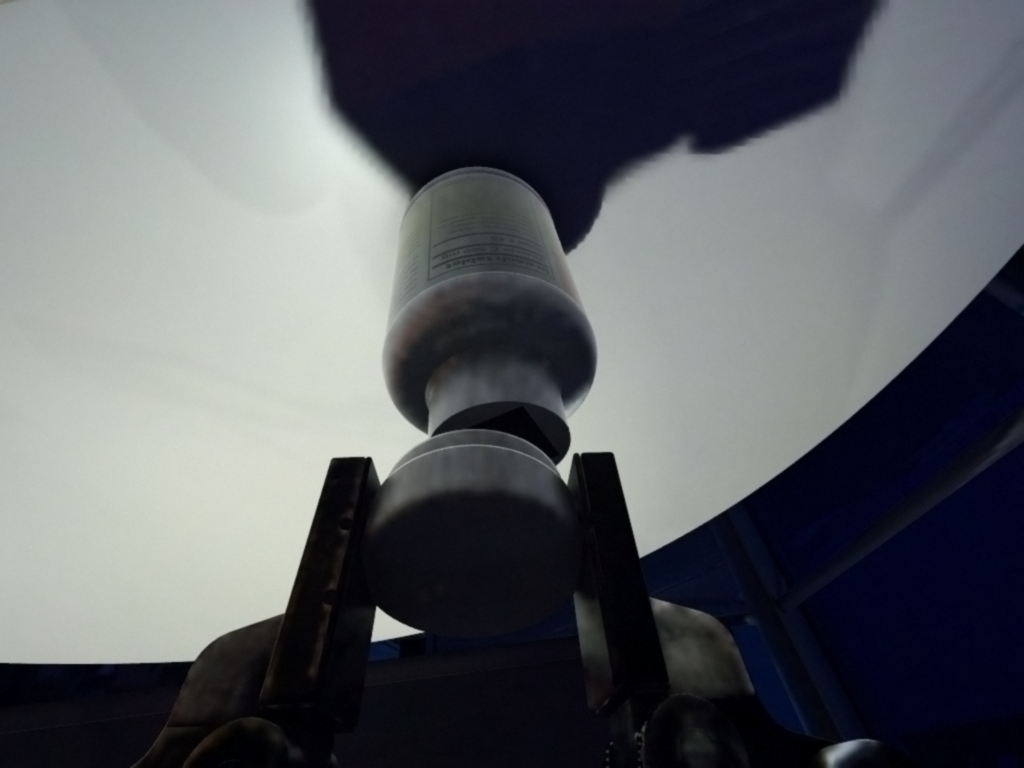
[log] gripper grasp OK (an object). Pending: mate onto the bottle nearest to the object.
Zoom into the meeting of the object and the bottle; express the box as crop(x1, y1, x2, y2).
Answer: crop(250, 300, 660, 710)
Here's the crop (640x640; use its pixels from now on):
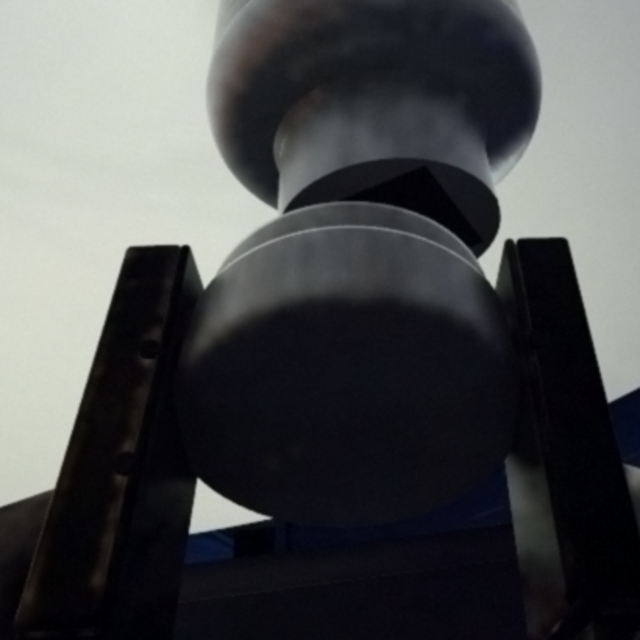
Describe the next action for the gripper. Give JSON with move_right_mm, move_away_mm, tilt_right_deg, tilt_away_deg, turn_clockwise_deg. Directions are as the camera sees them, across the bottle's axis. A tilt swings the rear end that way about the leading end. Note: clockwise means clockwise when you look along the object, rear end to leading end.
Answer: {"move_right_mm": 6.2, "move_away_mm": -0.1, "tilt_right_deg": 3, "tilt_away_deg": 15, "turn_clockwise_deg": 0}
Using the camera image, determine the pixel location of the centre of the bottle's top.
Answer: (390, 232)
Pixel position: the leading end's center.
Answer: (351, 314)
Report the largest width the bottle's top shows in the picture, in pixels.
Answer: 225
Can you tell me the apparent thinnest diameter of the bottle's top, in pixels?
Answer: 133
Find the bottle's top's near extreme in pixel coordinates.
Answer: (387, 157)
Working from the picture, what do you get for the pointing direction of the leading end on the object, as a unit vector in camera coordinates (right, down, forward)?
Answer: [-0.06, -0.51, 0.86]
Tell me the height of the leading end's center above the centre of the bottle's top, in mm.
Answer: 12.3
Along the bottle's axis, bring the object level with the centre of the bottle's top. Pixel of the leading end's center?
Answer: (347, 237)
